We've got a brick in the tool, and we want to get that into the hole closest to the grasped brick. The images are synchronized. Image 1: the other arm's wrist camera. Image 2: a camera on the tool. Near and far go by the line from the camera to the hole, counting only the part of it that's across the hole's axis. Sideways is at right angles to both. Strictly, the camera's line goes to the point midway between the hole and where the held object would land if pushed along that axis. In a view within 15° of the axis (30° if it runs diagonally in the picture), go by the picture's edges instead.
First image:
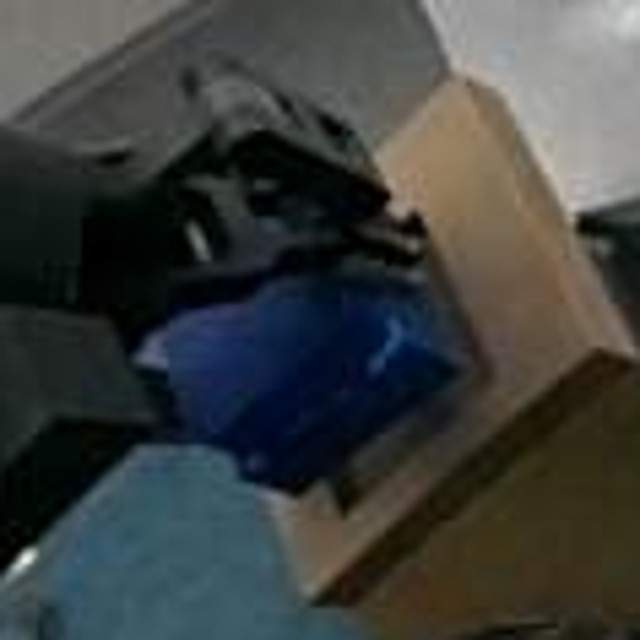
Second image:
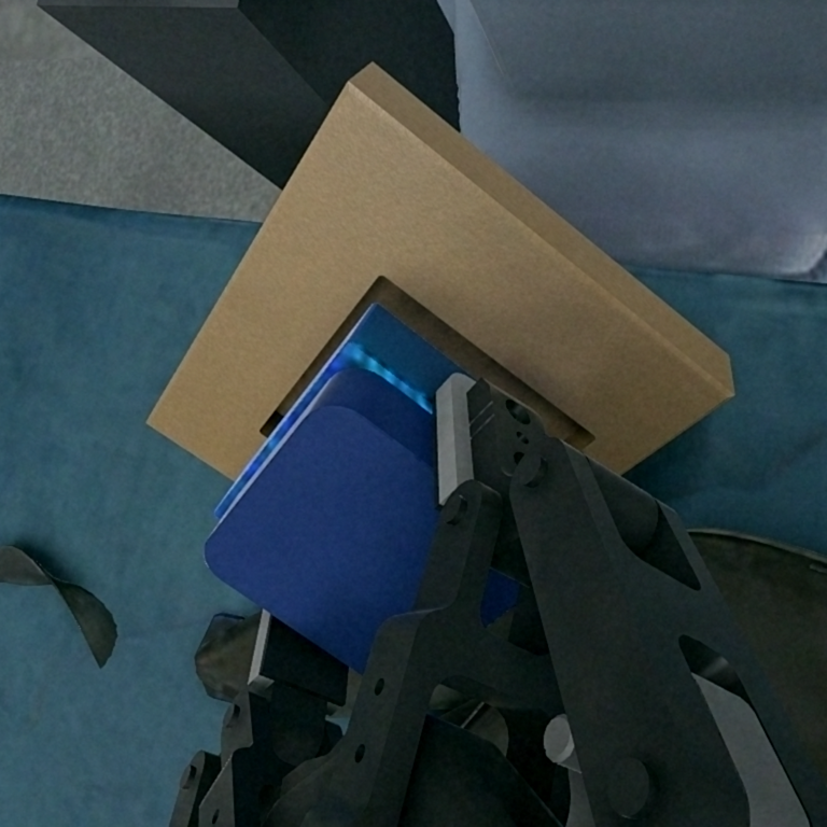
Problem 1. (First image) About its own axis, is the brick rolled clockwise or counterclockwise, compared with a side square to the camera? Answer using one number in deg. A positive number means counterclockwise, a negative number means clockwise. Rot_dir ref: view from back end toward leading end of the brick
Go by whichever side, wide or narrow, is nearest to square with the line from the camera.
-33

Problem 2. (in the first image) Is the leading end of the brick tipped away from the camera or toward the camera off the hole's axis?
away

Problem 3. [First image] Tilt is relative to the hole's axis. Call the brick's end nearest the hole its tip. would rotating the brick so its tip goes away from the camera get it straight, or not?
no

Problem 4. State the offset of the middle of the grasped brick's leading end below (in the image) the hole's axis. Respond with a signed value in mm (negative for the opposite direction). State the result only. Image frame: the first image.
-0.1
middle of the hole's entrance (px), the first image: [378, 362]
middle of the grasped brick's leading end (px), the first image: [347, 354]
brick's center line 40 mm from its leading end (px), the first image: [244, 311]
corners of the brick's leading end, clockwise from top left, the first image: [245, 342], [398, 213], [466, 371], [299, 501]
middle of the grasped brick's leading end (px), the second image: [404, 461]
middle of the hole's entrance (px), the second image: [415, 434]
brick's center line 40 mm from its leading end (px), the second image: [366, 561]
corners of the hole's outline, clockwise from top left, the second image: [380, 273], [597, 438], [442, 557], [257, 431]
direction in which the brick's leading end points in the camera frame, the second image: [0.20, -0.48, 0.85]
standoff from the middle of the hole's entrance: 11.4 mm
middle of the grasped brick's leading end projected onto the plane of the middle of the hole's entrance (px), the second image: [415, 434]
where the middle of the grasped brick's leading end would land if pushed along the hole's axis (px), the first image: [377, 362]
